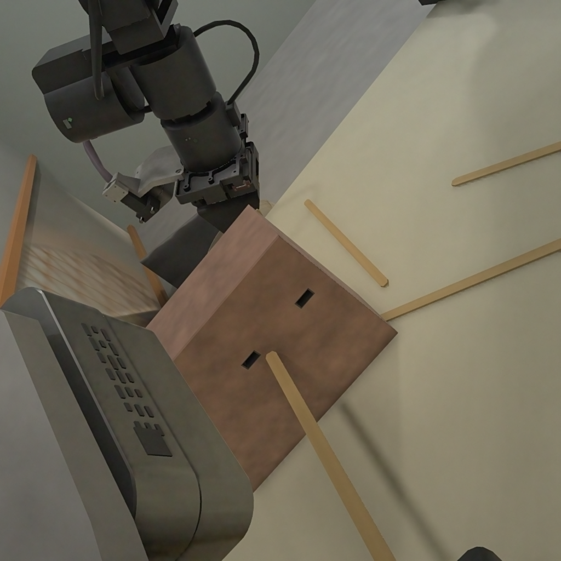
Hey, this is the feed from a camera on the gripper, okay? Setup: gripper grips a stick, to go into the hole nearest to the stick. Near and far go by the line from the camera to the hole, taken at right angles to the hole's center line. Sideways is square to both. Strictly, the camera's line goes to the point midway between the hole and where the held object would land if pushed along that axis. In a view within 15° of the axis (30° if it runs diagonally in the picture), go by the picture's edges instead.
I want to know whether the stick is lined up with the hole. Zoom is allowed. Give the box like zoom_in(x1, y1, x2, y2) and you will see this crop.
zoom_in(230, 310, 330, 410)
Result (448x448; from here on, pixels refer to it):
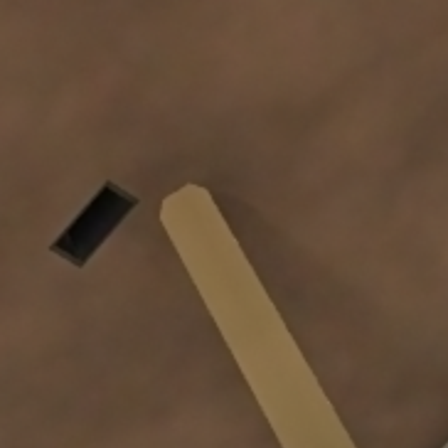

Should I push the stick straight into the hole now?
No. Twist the stick 20° anticlockwise, as seen from its back end. Move the stick 9.0 mm to the left and 1.7 mm further from the camera. Then slide it straight in.

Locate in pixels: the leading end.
x=179, y=195

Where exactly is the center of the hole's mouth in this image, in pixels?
x=94, y=224

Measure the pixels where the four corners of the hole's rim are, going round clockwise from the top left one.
x=105, y=186, x=133, y=203, x=82, y=262, x=54, y=245

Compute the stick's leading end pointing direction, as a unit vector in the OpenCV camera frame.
[-0.32, -0.44, 0.84]

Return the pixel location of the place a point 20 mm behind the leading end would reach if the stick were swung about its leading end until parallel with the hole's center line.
x=243, y=305

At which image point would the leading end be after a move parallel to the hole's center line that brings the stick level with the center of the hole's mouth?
x=163, y=170
